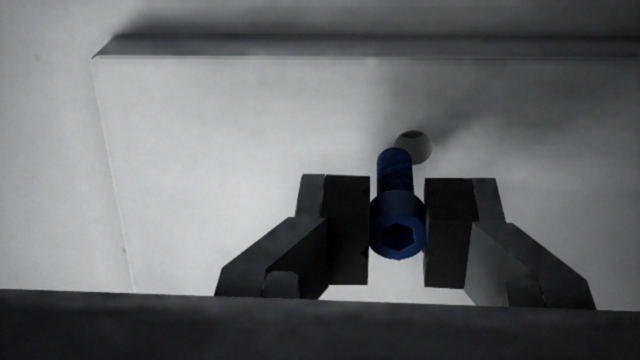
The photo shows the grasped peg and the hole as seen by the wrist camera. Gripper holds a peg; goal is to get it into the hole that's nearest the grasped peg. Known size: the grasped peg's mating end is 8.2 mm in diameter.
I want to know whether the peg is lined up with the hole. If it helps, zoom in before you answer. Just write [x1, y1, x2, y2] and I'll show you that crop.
[310, 90, 440, 220]
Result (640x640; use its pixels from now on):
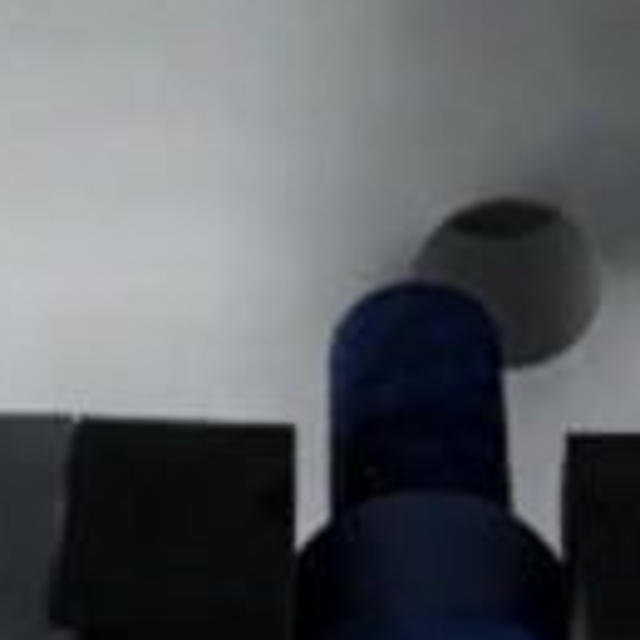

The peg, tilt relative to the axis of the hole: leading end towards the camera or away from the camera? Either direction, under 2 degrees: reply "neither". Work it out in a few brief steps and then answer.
Leading end at (414,346)
20 mm back along its center line: (424,601)
If it were straight, that would be at (419,562)
The difference has a component of 40.3 px away from the camera
At about 19.52 px/mm, that's 40.3 / 19.52 = 2.1 mm
Its tail end leans asin(2.1 / 20) = 6° that way, so its leading end points towards the camera
=> towards

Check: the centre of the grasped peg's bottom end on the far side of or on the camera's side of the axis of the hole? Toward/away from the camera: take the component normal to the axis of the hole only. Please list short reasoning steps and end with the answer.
Leading end at (414,346), hole at (507,286)
Gap along the axis ≈ 1.1 mm
Pushed straight in, it lands at (413,336)
Its miss has a component of 45.1 px away from the camera
Scale that way ≈ 18.35 px/mm
Offset = 45.1 / 18.35 = 2.5 mm
=> far side

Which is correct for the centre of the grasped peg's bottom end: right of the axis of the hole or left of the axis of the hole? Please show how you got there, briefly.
Leading end at (414,346), hole at (507,286)
Gap along the axis ≈ 1.1 mm
Pushed straight in, it lands at (413,336)
Its miss has a component of 96.4 px left
Scale that way ≈ 20.81 px/mm
Offset = 96.4 / 20.81 = 4.6 mm
=> left
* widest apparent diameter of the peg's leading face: 171 px
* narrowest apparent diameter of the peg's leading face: 141 px
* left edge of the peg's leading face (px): (327,351)
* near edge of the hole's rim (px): (504,201)
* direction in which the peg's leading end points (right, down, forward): [0.06, -0.58, 0.81]
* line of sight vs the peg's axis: 34 degrees
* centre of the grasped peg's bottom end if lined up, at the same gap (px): (508,296)
